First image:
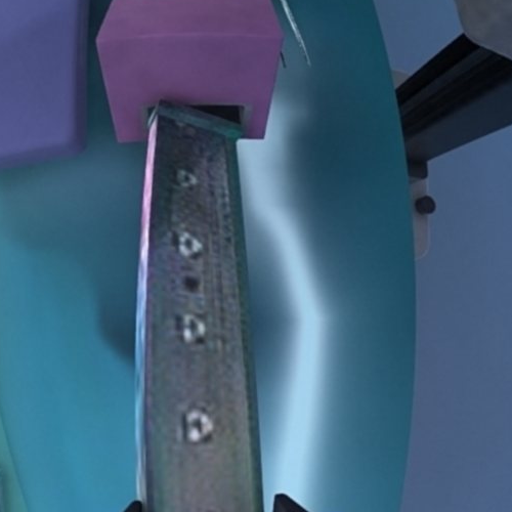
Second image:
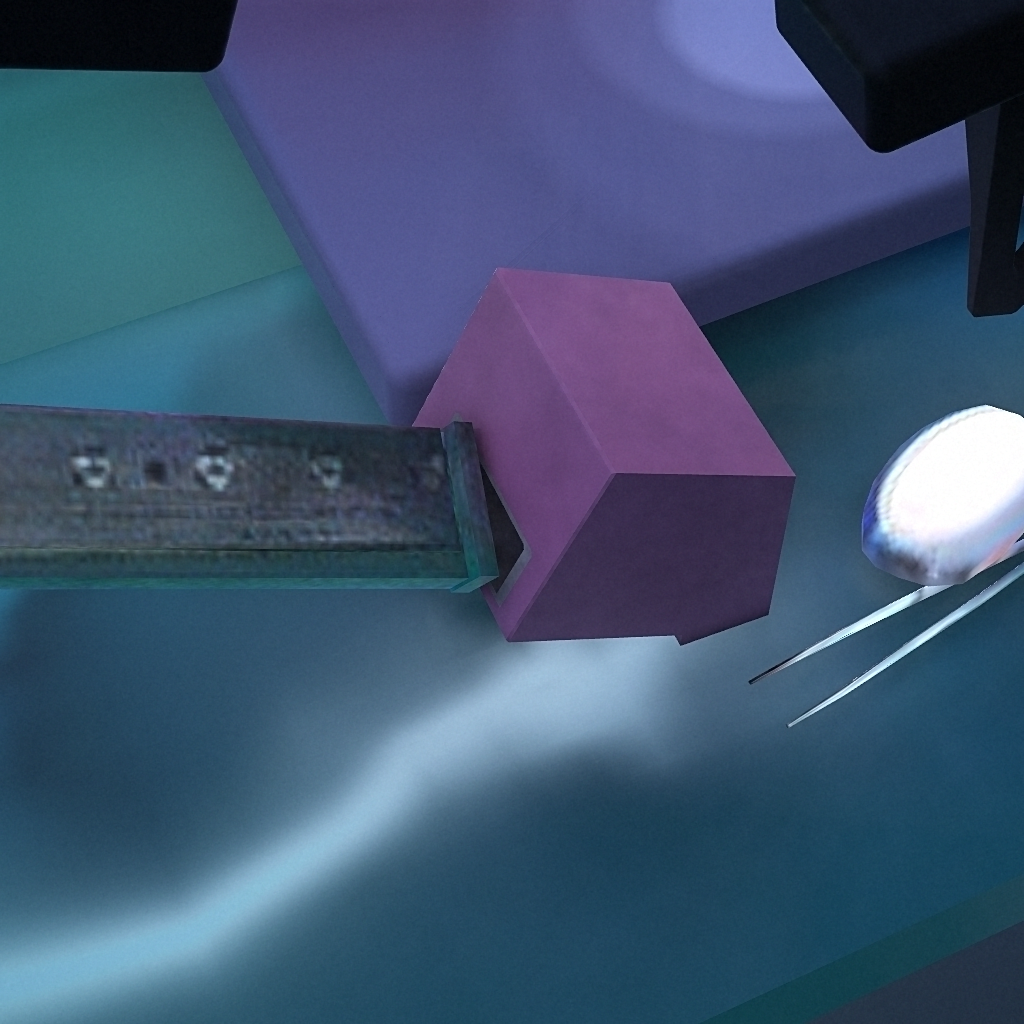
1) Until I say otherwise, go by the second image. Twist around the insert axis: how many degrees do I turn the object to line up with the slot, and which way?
24°, counterclockwise
